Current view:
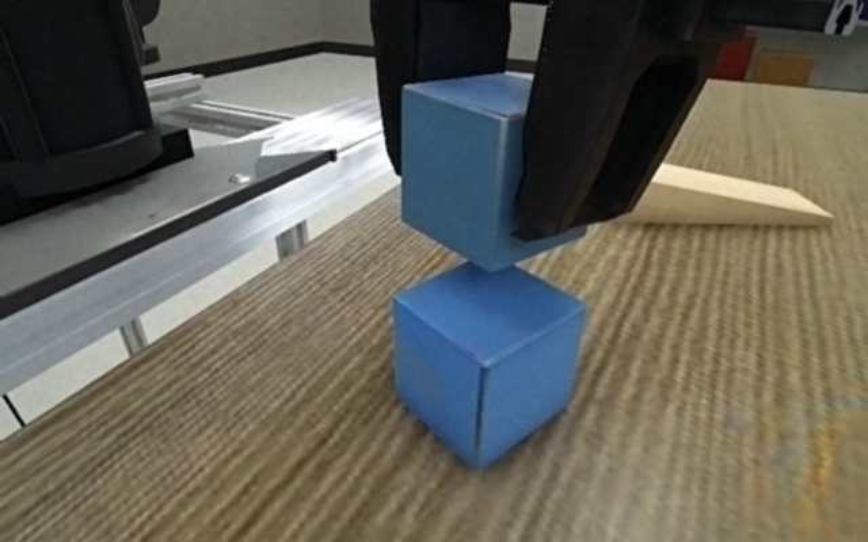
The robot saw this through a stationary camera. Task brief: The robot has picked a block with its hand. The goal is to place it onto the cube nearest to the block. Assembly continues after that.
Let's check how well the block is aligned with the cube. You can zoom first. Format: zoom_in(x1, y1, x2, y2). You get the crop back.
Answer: zoom_in(240, 62, 720, 542)
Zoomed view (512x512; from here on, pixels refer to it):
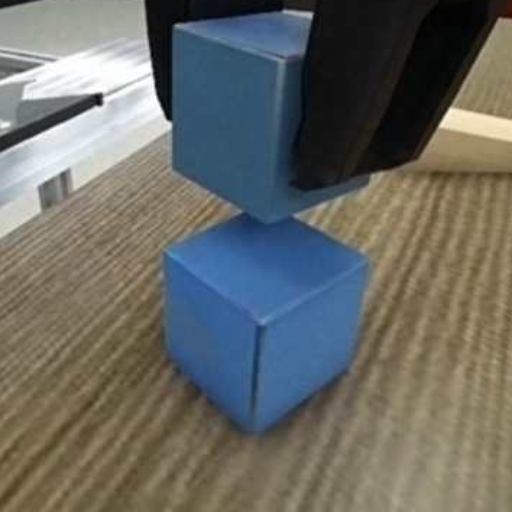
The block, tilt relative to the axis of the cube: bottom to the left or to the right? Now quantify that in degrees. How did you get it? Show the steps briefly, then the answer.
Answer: Bottom at (269, 177)
20 mm back along its center line: (278, 82)
If it were straight, that would be at (276, 82)
The difference has a component of 2.5 px to the right
At about 5.31 px/mm, that's 2.5 / 5.31 = 0.5 mm
Its top leans asin(0.5 / 20) = 1° that way, so its bottom points to the left
Final answer: Left, 1 degree
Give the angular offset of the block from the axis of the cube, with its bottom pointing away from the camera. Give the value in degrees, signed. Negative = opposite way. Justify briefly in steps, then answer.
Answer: Bottom at (269, 177)
20 mm back along its center line: (278, 82)
If it were straight, that would be at (276, 82)
The difference has a component of 0.5 px further from the camera
At about 1.58 px/mm, that's 0.5 / 1.58 = 0.3 mm
Its top leans asin(0.3 / 20) = 1° that way, so its bottom points nearer to the camera
Final answer: -1
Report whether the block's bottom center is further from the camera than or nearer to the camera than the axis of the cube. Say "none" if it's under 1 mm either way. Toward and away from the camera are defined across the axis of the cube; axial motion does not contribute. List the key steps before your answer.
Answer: Bottom at (269, 177), cube at (264, 252)
Gap along the axis ≈ 9.3 mm
Pushed straight on, it lands at (266, 216)
Its miss has a component of 35.9 px further from the camera
Scale that way ≈ 2.57 px/mm
Offset = 35.9 / 2.57 = 14.0 mm
Final answer: Further
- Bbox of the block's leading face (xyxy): [169, 140, 370, 228]
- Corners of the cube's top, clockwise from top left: (155, 246), (266, 199), (374, 257), (261, 325)
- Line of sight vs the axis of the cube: 56 degrees
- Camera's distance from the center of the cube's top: 11.0 cm
